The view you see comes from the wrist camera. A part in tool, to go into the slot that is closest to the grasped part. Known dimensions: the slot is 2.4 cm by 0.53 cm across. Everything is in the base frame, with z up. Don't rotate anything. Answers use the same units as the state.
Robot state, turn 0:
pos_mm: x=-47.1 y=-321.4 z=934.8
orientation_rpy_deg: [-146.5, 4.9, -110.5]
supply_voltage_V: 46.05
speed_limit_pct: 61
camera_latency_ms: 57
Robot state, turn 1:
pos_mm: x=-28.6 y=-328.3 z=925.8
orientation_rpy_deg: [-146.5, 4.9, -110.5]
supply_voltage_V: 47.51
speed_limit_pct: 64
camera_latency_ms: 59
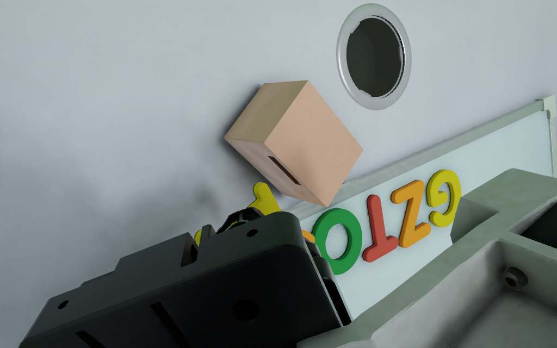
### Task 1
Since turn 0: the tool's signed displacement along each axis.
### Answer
x=18.5 y=-6.9 z=-9.0

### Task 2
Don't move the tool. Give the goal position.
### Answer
x=-28.6 y=-328.3 z=925.8
